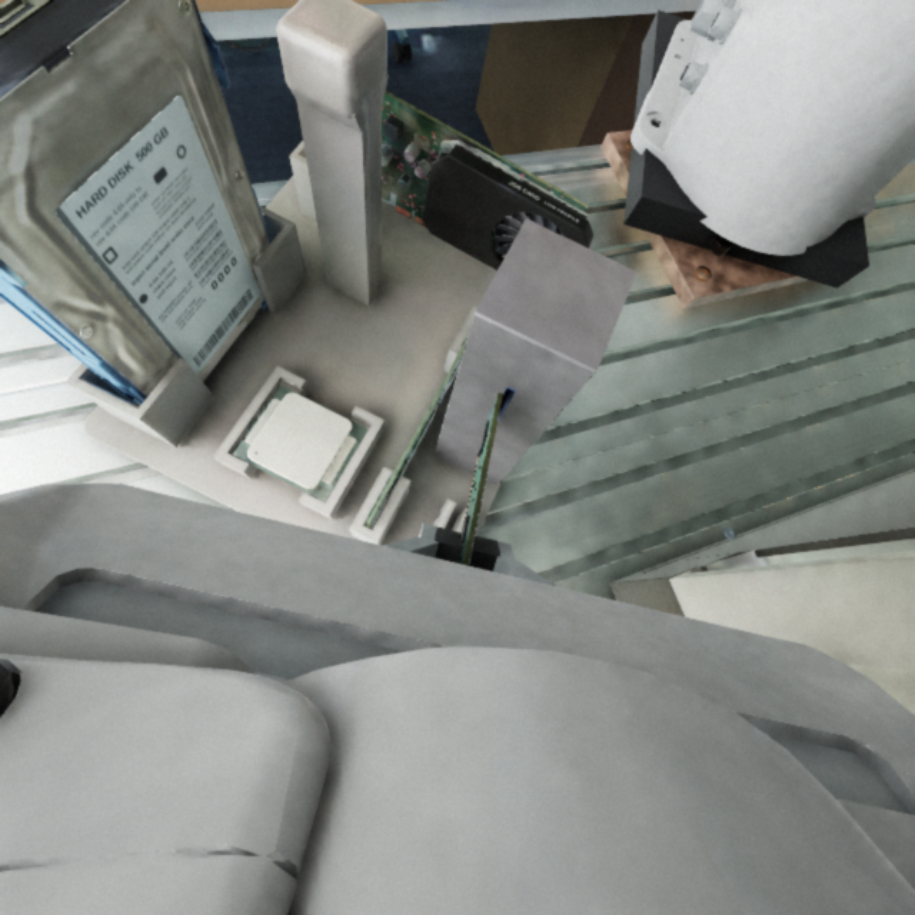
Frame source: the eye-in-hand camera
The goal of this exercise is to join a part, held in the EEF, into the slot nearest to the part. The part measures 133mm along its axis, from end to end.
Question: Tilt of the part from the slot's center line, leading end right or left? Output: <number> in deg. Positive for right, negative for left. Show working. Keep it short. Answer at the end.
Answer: Leading end at [492, 410]
50 mm back along its center line: [466, 539]
If it were straight, that would be at [435, 528]
The difference has a component of 31.9 px right
At about 2.91 px/mm, that's 31.9 / 2.91 = 11.0 mm
Its rear end leans asin(11.0 / 50) = 13° that way, so its leading end points left
Answer: -13
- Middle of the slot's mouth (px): [500, 407]
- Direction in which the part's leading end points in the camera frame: [0.21, -0.92, 0.34]
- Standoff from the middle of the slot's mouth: 4.0 mm
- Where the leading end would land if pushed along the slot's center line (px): [496, 402]
